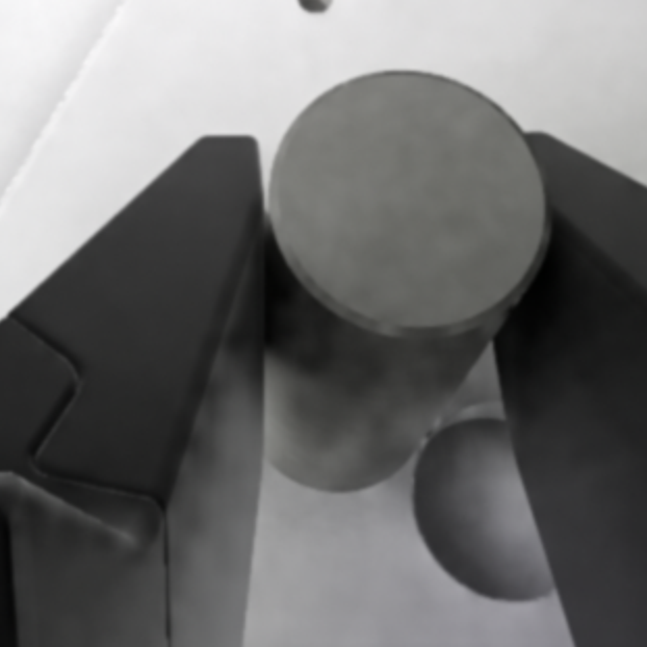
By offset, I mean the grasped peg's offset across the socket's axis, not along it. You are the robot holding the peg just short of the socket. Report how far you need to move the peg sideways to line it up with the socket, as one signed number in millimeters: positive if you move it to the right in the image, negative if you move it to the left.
+16.9 mm
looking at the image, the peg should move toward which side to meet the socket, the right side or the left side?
the right side
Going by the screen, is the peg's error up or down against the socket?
The error is up on the screen.
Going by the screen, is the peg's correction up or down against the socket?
The correction is down on the screen.
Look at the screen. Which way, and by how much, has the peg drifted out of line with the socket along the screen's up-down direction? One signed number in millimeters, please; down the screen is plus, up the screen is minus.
-6.6 mm
